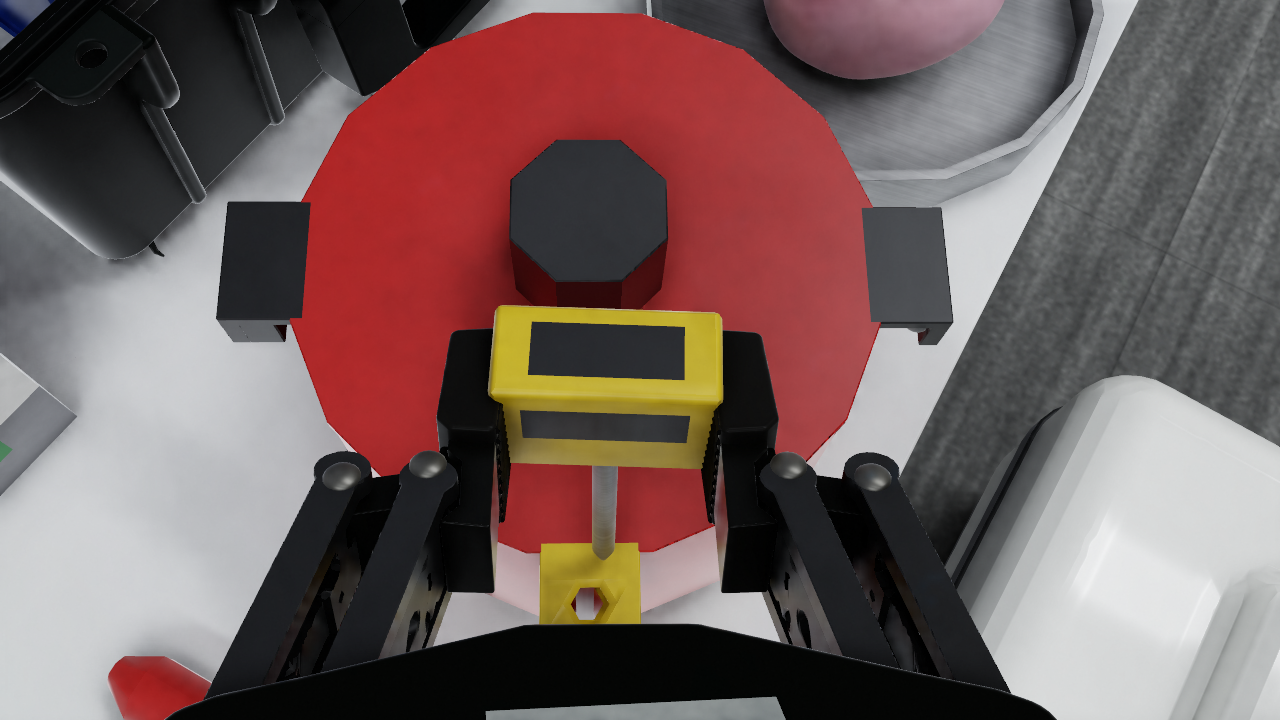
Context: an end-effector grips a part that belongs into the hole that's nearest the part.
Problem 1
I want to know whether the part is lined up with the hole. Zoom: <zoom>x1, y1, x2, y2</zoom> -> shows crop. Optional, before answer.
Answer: <zoom>500, 460, 690, 650</zoom>
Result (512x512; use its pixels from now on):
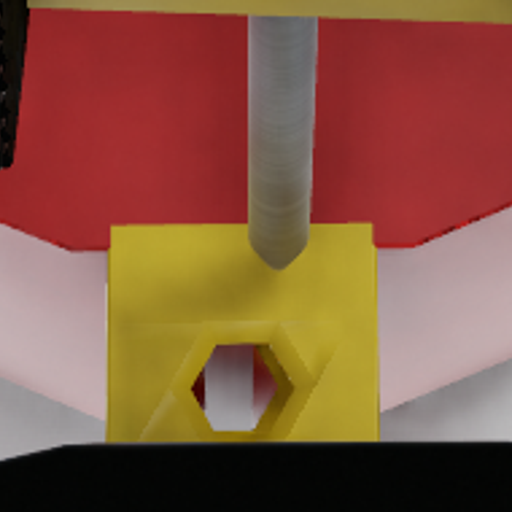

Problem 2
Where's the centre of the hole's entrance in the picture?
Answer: [242, 385]

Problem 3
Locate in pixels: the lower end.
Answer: [278, 261]

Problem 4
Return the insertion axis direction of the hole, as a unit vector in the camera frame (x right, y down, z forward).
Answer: [-0.04, 0.34, 0.94]

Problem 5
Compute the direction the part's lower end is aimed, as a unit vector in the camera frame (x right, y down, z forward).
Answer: [-0.03, 0.50, 0.87]

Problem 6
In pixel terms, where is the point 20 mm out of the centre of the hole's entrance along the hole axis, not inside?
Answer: [242, 332]

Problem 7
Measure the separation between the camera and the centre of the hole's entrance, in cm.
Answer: 23.2 cm

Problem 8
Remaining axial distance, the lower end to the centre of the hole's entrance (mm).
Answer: Unclear when looking along the axis: roughly 0 to 7 mm. A side view would help.

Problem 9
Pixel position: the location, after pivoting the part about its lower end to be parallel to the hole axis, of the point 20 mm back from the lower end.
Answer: [281, 197]

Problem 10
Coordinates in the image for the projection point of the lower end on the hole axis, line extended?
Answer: [242, 381]

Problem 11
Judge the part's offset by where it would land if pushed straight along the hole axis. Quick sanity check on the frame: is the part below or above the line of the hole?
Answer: Above

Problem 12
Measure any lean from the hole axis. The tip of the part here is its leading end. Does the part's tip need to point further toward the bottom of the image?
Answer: No

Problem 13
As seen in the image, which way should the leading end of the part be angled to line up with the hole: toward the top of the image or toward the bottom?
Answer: top
